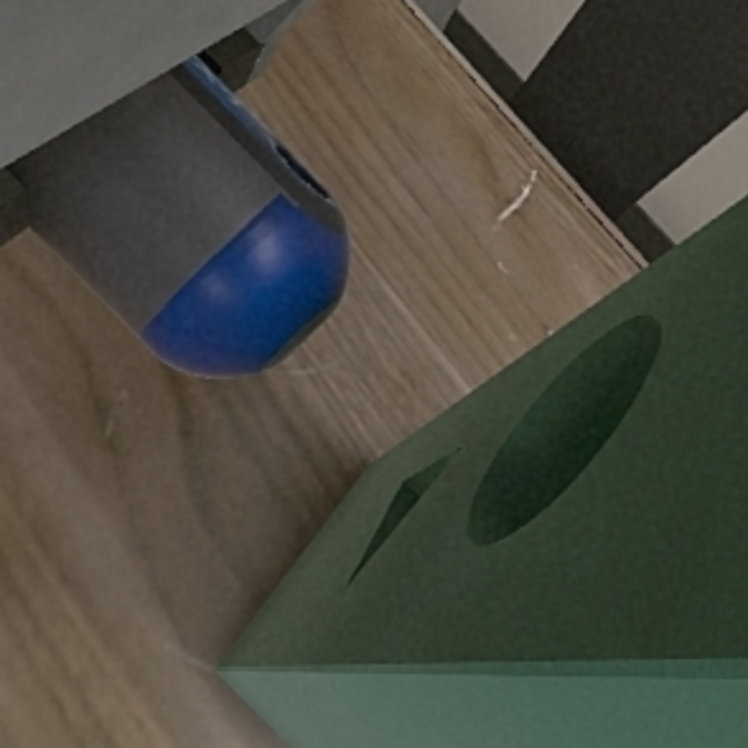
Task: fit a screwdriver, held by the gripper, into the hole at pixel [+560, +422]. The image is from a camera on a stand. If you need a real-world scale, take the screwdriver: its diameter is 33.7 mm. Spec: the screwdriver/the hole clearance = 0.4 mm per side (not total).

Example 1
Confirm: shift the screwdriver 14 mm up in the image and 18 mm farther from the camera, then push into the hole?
No. That move goes the wrong way. Swing the screwdriver's tail end 3.0° down in the image and 6.4° farther from the camera, pivoting on its leading end. Move the screwdriver 14 mm up in the image and 18 mm closer to the camera. Then push it straight in.
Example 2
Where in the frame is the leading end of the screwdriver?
(310, 335)
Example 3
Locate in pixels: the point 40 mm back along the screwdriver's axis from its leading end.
(121, 142)
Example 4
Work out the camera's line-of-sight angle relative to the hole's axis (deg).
75.0°
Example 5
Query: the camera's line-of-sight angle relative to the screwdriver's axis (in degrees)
87.4°
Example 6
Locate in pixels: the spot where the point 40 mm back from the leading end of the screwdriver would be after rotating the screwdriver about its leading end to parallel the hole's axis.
(120, 158)
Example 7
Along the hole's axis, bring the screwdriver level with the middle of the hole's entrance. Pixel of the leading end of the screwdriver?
(467, 482)
